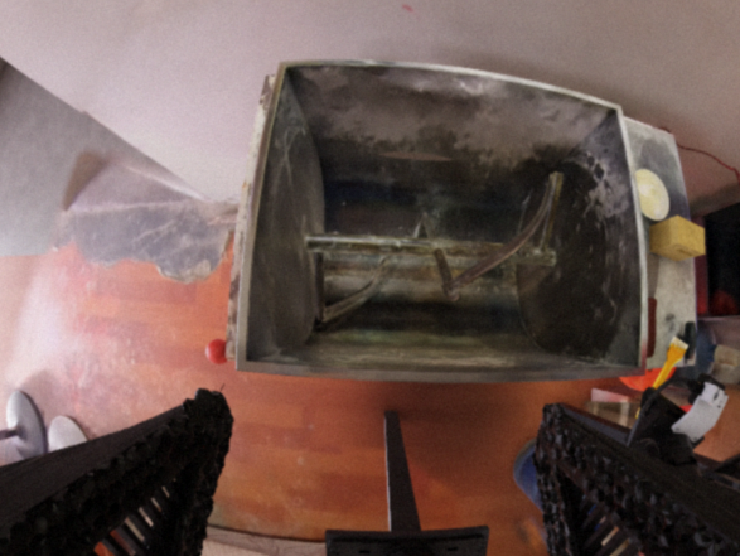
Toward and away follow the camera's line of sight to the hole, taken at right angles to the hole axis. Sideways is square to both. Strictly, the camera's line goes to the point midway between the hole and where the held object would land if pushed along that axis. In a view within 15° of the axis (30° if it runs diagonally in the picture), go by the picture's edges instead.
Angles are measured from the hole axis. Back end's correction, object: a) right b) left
a
